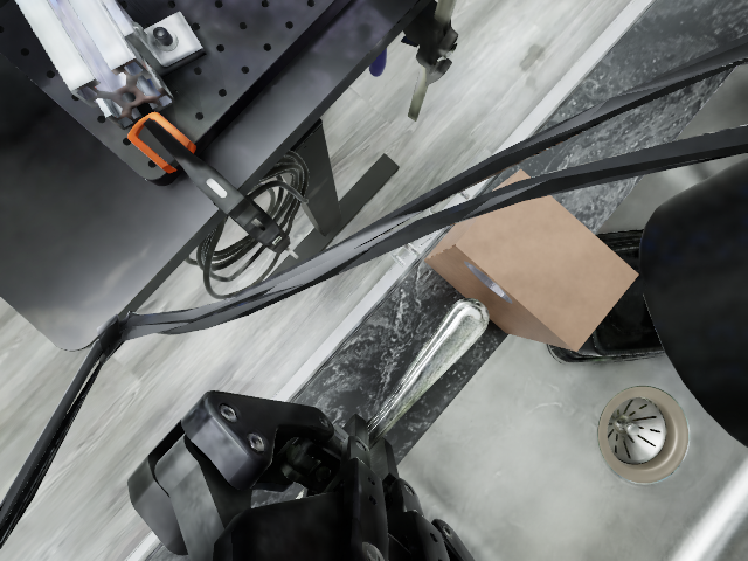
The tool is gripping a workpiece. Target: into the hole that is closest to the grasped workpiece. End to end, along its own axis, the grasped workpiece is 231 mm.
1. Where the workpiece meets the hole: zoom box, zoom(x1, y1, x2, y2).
zoom(340, 220, 550, 430)
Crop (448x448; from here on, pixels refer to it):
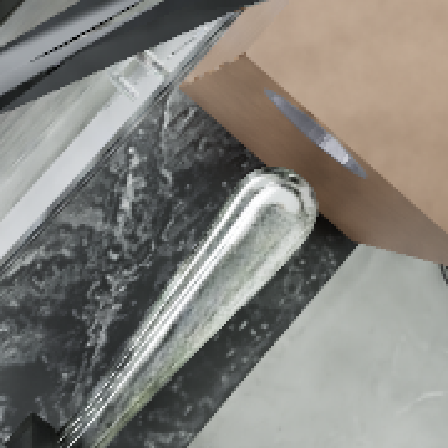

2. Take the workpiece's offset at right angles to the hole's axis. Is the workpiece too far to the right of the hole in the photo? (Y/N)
Y

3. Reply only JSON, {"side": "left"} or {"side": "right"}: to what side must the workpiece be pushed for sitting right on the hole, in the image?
{"side": "left"}

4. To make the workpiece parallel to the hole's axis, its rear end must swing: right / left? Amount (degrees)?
0°

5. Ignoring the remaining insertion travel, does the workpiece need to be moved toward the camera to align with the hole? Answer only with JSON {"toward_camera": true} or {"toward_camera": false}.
{"toward_camera": true}

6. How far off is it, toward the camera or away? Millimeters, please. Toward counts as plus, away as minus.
-9.0 mm

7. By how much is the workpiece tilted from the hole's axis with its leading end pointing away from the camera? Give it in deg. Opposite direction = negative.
-1

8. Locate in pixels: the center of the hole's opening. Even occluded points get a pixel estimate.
(315, 133)

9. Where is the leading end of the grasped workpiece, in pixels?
(302, 178)

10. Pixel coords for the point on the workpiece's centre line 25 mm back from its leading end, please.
(238, 252)

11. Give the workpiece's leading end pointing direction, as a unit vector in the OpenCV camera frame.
[0.66, -0.75, 0.04]

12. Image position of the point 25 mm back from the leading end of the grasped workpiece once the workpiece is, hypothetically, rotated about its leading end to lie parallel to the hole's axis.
(239, 252)

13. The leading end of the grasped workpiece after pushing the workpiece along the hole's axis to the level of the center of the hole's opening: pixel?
(323, 152)

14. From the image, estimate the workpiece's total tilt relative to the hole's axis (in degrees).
2
